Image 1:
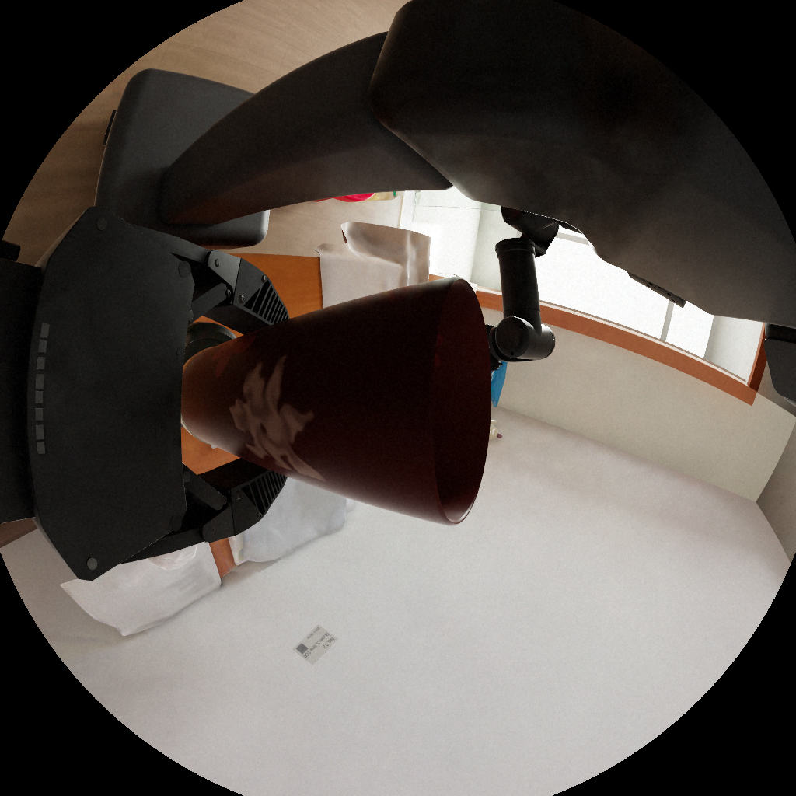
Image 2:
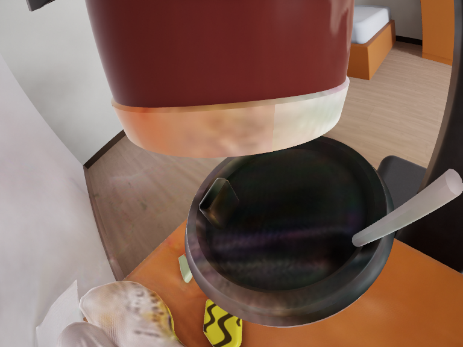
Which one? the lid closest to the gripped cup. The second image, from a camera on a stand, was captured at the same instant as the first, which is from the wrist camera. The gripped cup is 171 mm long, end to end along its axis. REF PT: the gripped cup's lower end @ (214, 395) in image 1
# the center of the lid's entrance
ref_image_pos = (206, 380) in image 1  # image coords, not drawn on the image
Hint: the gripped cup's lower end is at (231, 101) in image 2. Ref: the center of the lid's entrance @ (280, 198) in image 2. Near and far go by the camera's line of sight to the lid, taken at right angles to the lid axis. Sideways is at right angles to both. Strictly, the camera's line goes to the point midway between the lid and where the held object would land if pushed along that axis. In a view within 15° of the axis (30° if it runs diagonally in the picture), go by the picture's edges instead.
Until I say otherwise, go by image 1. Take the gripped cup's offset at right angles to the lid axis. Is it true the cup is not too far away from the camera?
Yes
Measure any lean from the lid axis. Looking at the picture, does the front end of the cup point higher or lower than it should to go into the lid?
lower
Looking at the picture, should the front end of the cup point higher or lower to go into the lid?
higher
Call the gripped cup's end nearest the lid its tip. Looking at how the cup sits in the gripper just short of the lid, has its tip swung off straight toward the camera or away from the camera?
Its tip has swung 8° away from the camera.
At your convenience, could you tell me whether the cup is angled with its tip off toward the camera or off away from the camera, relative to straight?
Away
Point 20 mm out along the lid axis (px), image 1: (216, 387)
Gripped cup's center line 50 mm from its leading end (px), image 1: (253, 396)
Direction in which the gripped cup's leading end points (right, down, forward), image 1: [-0.89, -0.02, 0.45]
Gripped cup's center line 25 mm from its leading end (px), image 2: (223, 18)
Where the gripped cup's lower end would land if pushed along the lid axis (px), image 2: (263, 183)
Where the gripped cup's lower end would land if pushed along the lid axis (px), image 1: (194, 380)
